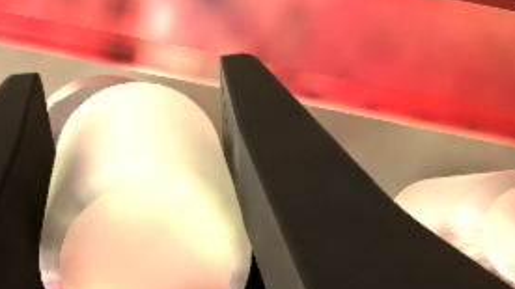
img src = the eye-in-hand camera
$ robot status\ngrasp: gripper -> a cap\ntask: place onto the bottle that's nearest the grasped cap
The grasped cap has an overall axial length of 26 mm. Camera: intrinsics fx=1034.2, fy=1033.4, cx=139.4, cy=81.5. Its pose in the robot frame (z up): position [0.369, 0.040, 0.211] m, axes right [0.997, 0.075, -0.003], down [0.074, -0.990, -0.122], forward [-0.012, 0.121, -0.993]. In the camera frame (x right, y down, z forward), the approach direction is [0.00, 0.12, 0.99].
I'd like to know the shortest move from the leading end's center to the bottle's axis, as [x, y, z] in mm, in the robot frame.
[-4.7, 1.7, 0.0]
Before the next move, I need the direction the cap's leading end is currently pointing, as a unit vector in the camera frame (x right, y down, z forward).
[-0.02, -0.25, 0.97]
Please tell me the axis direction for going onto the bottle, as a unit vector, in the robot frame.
[0.00, 0.00, -1.00]
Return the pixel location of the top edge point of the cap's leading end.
(139, 78)
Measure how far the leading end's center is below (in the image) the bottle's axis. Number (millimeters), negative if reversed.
2.0
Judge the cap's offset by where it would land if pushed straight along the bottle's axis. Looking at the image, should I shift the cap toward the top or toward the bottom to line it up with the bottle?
Shift it toward the top of the image.
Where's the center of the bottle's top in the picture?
(96, 142)
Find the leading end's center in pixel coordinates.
(138, 158)
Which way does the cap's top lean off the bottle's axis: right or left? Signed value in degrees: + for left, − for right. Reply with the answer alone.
-1.5
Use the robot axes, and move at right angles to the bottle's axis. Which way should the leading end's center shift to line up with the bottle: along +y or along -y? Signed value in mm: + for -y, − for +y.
-1.7
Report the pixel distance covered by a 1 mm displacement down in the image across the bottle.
9.3
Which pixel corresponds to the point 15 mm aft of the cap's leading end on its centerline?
(142, 213)
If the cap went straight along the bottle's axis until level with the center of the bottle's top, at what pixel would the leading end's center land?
(138, 160)
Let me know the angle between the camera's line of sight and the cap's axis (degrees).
18.7
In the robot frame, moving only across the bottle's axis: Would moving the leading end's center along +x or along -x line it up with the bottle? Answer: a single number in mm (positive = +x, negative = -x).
-4.7
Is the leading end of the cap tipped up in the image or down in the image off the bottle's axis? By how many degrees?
21.4° up
